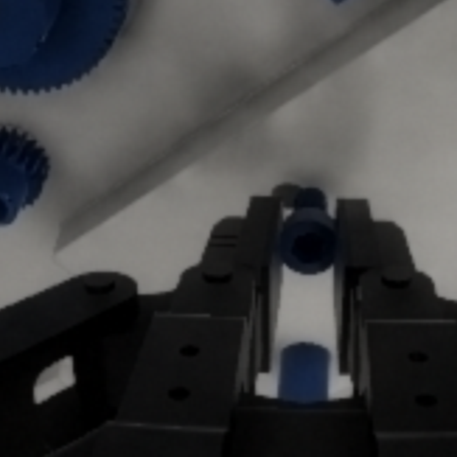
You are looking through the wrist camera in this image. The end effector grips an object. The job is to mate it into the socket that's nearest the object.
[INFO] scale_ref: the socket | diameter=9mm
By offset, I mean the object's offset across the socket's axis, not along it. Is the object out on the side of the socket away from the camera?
No
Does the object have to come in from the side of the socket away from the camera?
No
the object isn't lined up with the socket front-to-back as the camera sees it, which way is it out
forward, toward the camera
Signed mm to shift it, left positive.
6 mm
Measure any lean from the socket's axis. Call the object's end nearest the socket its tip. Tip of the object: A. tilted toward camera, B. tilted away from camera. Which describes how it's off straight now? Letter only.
B
